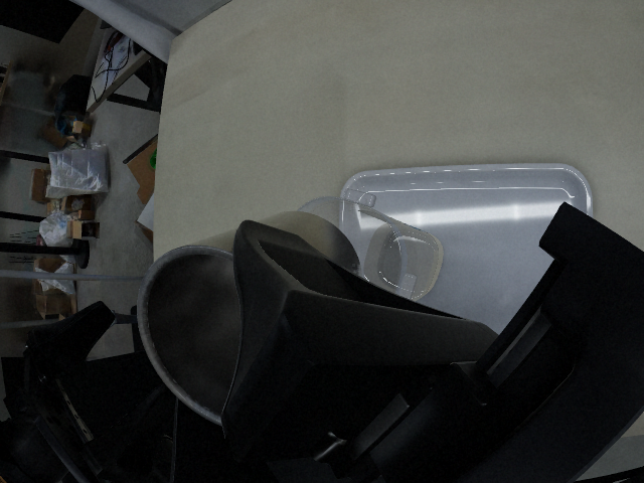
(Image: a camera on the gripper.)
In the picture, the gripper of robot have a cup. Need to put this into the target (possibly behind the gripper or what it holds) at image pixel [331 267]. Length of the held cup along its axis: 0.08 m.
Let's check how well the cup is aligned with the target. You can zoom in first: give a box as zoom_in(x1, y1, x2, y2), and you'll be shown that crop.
zoom_in(80, 60, 460, 440)
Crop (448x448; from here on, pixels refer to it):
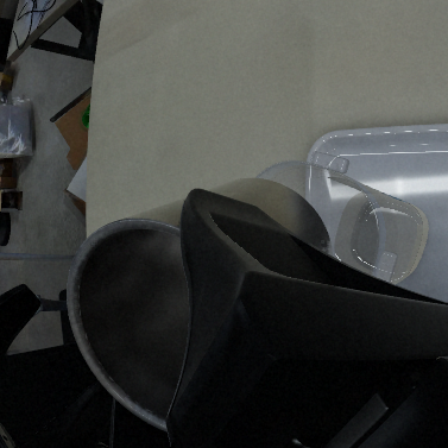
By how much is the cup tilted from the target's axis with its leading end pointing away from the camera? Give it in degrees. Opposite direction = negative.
12
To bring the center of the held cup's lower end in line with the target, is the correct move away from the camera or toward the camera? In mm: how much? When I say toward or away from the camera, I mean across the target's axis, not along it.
Toward, 11.4 mm
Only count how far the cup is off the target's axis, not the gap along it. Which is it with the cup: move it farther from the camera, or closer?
Move it closer to the camera, 11.4 mm.
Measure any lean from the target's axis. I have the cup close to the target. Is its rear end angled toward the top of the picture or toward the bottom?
Bottom
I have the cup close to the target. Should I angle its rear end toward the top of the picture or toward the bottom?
Top
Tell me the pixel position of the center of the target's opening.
[296, 244]
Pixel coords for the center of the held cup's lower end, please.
[255, 255]
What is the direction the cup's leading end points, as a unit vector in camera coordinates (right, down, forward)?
[0.27, -0.21, 0.94]
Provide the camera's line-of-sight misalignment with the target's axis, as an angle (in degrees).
28°
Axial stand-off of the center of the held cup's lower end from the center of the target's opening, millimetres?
18.6 mm
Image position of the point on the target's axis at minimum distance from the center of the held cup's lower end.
[276, 245]
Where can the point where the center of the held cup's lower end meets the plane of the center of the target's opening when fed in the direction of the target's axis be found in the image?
[276, 253]
